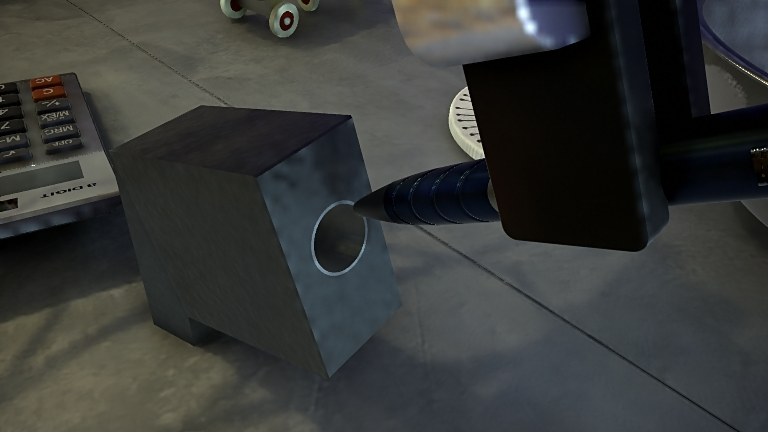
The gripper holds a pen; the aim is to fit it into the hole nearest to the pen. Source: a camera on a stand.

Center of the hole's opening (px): (340, 238)
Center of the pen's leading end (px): (358, 208)
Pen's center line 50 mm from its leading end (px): (552, 180)
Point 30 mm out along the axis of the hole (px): (448, 264)
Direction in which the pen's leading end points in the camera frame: [-0.62, 0.07, 0.78]
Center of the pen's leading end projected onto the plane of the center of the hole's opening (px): (331, 203)
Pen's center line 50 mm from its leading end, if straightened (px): (582, 251)

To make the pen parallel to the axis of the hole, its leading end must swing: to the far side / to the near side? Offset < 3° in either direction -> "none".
Near side

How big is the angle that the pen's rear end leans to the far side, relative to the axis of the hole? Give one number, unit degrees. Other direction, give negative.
-14

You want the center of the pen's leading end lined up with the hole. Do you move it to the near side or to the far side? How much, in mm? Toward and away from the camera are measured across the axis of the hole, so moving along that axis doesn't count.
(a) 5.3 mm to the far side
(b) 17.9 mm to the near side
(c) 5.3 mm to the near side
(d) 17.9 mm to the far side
a

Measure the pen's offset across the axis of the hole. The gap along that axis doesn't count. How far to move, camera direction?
5.3 mm away from the camera.
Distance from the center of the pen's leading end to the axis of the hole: 9.0 mm
